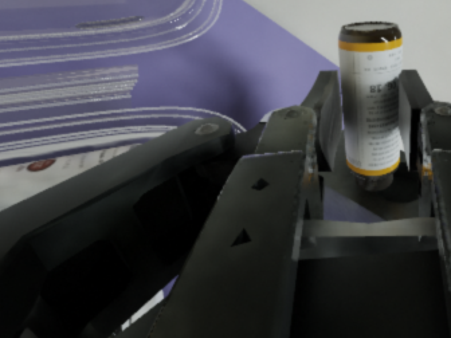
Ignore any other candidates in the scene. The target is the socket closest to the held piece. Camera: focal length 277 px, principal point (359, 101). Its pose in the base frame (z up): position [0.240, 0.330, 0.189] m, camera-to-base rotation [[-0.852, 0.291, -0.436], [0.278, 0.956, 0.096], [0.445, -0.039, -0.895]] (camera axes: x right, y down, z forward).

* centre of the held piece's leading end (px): (373, 177)
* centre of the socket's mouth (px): (398, 180)
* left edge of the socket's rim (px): (370, 179)
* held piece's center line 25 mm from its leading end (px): (372, 131)
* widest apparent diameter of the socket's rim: 56 px
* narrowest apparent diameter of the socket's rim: 41 px
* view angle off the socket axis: 44.7 degrees
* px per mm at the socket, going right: 2.1
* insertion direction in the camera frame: [0.05, 0.87, 0.49]
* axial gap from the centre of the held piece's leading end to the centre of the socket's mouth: 3.0 mm
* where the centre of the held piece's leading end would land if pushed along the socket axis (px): (373, 182)
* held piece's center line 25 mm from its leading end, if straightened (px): (372, 134)
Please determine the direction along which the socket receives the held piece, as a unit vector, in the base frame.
[0.00, 0.89, -0.45]
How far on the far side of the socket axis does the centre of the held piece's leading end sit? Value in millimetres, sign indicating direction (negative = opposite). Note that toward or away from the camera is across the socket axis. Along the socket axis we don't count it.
-1.5
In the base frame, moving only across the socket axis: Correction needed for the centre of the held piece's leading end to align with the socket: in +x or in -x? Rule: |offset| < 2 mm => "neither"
-x
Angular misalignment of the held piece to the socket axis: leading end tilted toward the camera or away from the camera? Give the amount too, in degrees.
5.4 degrees toward
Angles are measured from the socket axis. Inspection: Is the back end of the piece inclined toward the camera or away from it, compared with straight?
The back end is inclined 5.4° away from the camera.
